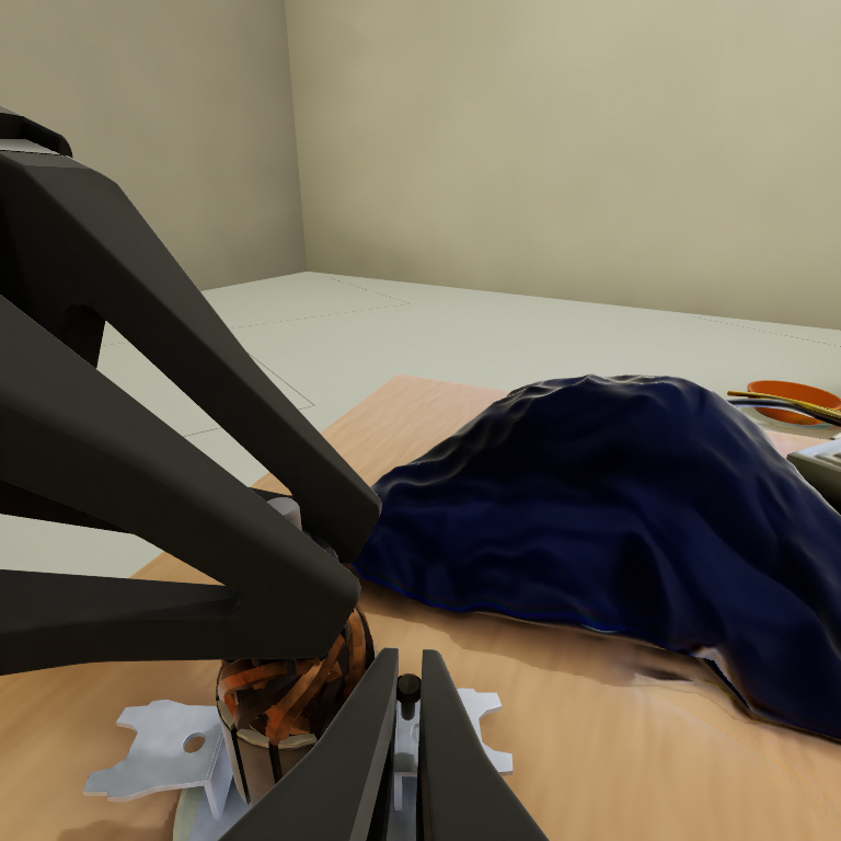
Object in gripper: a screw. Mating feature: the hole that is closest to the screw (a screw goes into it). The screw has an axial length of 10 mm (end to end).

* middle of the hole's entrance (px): [421, 732]
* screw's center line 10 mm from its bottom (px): [408, 683]
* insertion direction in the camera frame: [-0.01, 0.91, 0.42]
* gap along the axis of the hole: 7.7 mm
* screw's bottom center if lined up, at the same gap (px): [421, 707]
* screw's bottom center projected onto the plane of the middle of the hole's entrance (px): [408, 740]
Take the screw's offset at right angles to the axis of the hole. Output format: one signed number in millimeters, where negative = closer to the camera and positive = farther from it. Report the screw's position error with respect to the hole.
-1.6
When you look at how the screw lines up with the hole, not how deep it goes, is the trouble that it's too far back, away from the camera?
No
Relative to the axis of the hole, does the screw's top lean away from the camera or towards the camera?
towards
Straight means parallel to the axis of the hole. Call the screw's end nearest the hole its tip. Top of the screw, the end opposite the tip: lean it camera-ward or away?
Away
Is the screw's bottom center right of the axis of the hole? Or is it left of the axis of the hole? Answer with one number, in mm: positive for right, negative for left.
-2.7
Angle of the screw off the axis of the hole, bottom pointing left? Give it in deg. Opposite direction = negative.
1
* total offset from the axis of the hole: 3.1 mm
